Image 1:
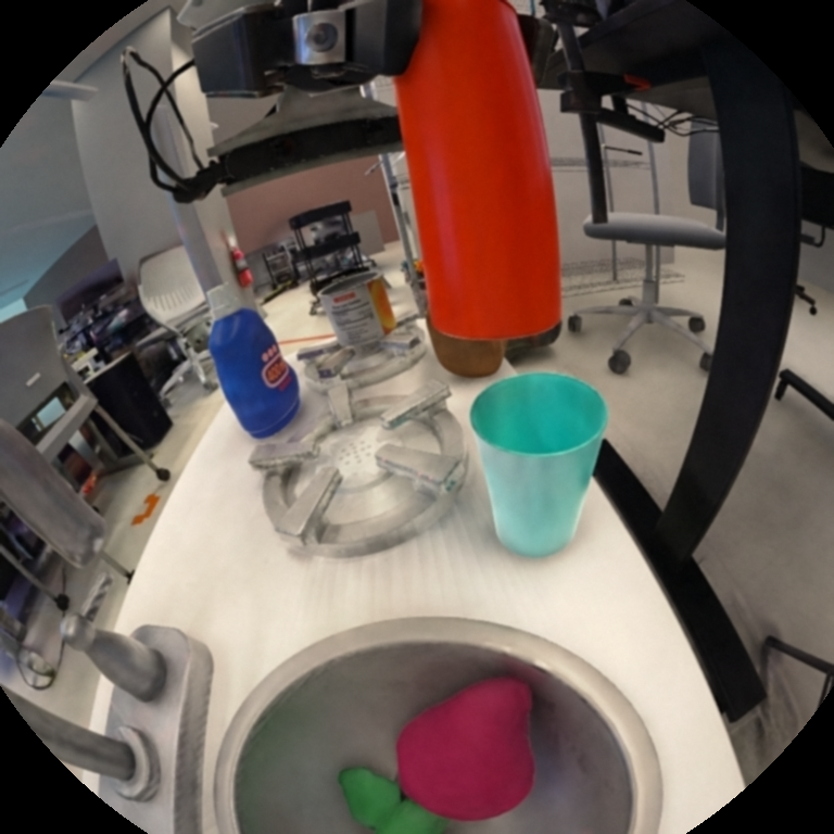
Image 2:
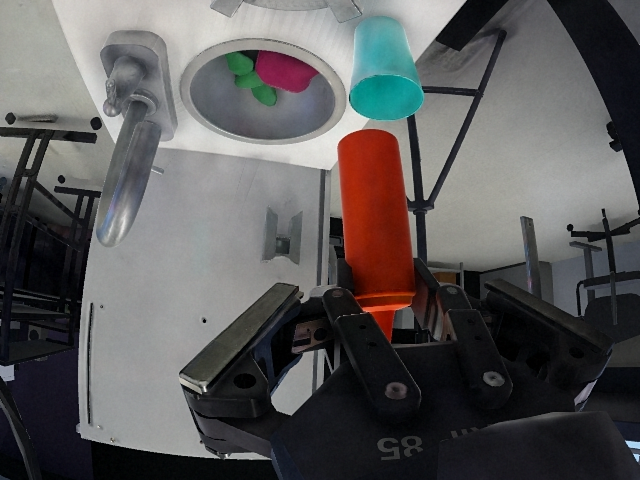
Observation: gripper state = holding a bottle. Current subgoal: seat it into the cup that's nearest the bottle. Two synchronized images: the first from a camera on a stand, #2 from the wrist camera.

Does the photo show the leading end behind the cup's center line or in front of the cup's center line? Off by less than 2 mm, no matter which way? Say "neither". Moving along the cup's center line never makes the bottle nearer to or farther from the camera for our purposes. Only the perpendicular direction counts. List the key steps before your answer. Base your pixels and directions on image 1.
Image 1: leading end at (496, 318), cup at (538, 407)
Image 2: leading end at (367, 145), cup at (386, 99)
Let g be the gap along the axis, d the offset away from image 1's camera, and s the offset to the right in image 1
s ≈ -10.8 mm
In image 1 it looks 24.4 mm out along the axis: 0.81 g + 0.58 d + 0.03 s = 24.4
In image 2 it looks 25.8 mm out along the axis: 0.77 g - 0.41 d + 0.48 s = 25.8
Solving: g = 36.1 mm, d = -7.8 mm
Final answer: in front

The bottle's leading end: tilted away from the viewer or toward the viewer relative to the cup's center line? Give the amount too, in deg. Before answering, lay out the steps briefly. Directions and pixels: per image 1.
If it were straight, the bottle would be seen about 70° from end-on
It's seen about 73° from end-on
Its rear end leans 73 - 70 = 3° away from the viewer, so its leading end points toward the viewer
Final answer: toward, 3°
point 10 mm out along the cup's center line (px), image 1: (538, 382)
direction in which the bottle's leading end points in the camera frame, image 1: [0.16, 0.83, 0.53]
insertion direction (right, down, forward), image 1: [0.22, 0.80, 0.56]
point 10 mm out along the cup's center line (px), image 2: (387, 111)
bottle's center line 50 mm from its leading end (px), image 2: (376, 227)
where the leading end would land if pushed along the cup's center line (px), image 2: (366, 97)
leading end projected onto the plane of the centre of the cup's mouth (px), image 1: (507, 422)

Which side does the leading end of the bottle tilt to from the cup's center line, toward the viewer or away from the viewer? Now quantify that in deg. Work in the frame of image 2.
0°

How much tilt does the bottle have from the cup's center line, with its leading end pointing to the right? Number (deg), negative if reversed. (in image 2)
-4

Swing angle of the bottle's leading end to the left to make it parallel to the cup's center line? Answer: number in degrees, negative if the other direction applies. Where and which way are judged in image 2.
-4
